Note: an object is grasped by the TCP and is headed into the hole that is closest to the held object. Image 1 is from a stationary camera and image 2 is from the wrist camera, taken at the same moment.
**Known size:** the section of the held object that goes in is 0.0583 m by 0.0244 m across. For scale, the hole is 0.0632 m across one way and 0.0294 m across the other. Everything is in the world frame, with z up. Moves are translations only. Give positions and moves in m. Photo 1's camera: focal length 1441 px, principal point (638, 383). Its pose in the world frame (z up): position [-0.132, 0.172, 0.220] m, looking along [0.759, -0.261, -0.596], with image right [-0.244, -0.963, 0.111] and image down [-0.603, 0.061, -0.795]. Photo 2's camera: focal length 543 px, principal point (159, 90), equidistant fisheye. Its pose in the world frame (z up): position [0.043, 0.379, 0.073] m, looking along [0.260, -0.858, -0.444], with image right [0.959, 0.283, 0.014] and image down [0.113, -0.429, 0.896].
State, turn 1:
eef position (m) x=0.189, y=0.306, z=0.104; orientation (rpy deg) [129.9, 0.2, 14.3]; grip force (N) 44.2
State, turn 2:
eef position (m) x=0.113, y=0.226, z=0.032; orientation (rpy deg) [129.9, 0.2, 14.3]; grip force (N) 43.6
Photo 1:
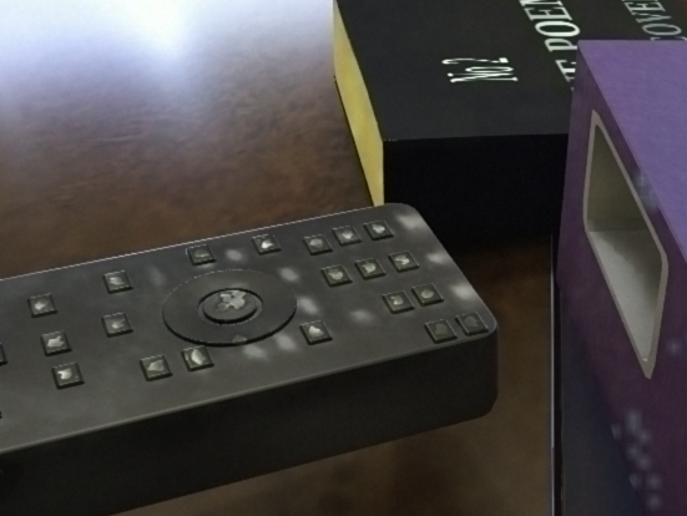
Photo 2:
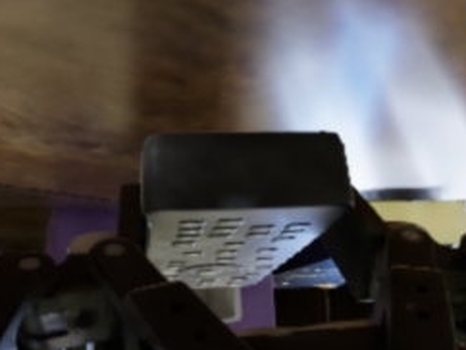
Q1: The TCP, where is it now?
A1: x=0.113, y=0.226, z=0.032
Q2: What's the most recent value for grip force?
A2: 43.6 N
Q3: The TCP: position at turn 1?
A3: x=0.189, y=0.306, z=0.104
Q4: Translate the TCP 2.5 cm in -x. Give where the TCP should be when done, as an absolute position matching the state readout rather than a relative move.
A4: x=0.088, y=0.226, z=0.032
